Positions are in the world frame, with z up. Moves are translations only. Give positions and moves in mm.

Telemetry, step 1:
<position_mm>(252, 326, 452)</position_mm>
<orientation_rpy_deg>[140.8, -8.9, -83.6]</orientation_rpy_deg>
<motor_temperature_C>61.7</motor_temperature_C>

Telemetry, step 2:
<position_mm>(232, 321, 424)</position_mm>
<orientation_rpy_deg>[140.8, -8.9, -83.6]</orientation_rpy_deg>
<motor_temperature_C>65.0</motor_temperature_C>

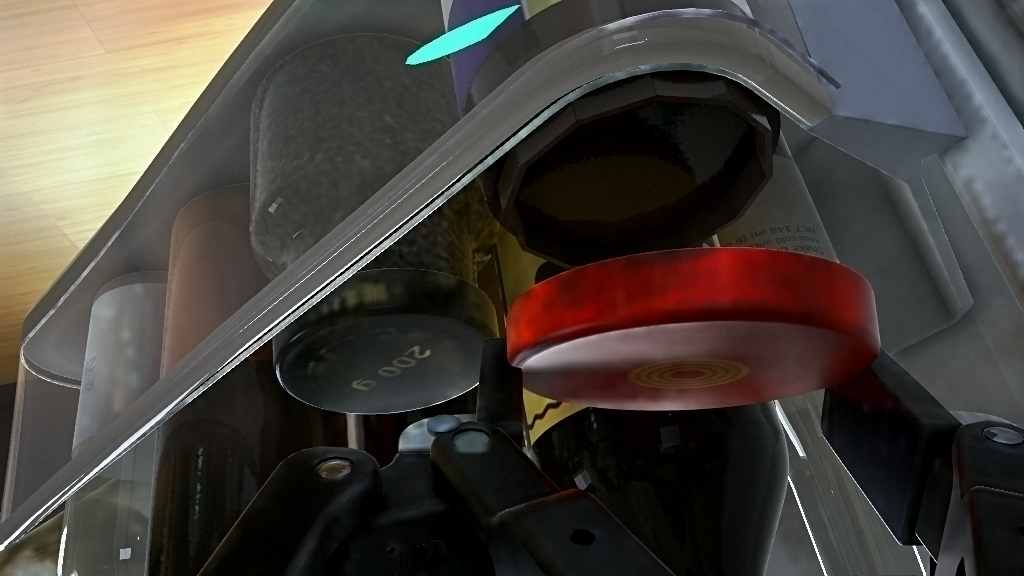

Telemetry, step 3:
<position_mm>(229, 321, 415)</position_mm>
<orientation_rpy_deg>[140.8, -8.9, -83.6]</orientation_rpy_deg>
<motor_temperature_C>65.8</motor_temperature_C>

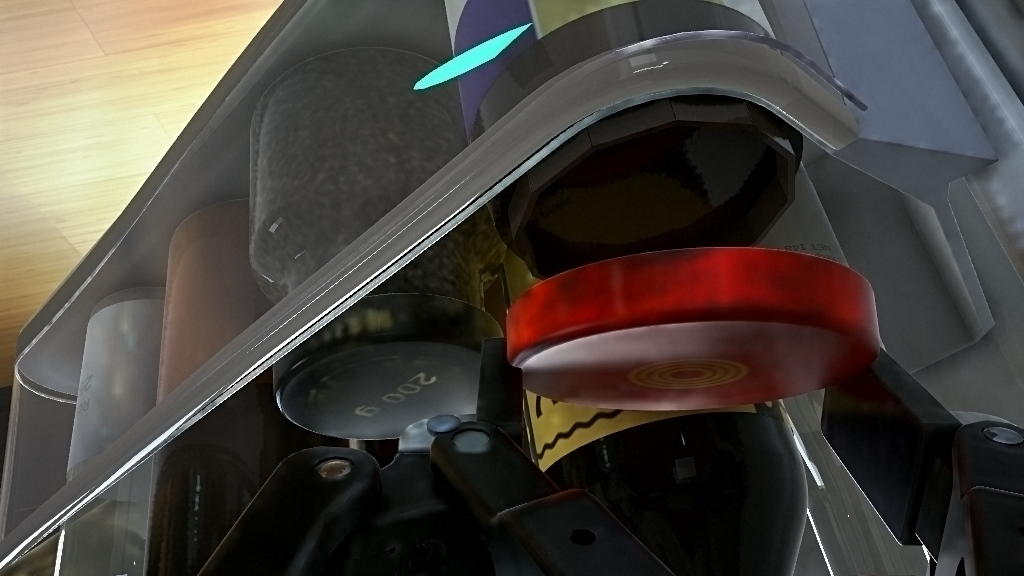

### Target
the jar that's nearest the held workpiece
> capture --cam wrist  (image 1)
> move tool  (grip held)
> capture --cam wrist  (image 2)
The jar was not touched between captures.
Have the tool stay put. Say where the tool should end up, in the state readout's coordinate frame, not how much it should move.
(229, 321, 415)
